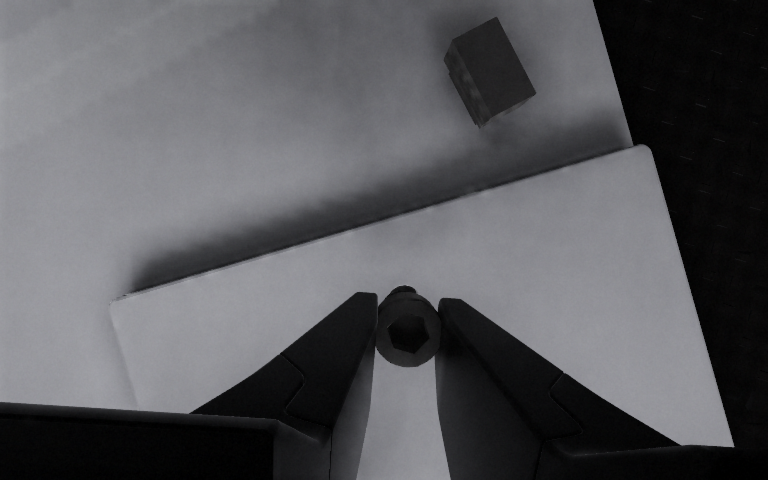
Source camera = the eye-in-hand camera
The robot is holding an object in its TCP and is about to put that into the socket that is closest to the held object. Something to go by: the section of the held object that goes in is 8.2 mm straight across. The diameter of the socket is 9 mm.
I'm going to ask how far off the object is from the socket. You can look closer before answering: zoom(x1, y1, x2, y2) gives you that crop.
zoom(340, 240, 440, 340)
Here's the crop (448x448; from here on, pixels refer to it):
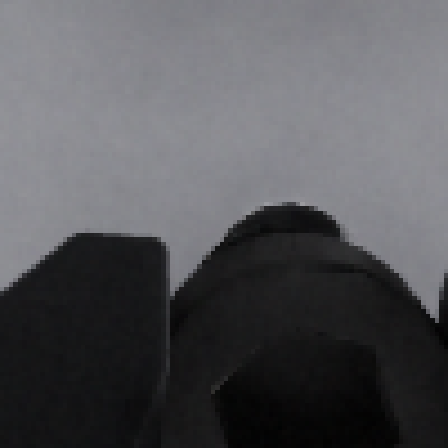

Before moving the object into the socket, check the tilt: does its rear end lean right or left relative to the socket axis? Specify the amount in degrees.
0°

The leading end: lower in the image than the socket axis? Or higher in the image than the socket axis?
higher

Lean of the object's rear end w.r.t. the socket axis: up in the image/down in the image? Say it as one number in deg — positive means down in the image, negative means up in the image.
1

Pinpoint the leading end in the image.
(267, 304)

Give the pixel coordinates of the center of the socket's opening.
(288, 279)

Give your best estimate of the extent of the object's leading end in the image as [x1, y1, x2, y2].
[187, 224, 347, 383]

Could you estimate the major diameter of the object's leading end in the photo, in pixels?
162 px

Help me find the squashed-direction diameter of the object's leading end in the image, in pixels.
157 px

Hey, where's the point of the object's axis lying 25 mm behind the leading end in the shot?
(300, 400)

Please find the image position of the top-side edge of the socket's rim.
(288, 203)

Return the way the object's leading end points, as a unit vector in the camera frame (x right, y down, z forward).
[-0.03, -0.04, 1.00]

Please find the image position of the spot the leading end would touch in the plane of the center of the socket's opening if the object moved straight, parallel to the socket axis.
(248, 260)
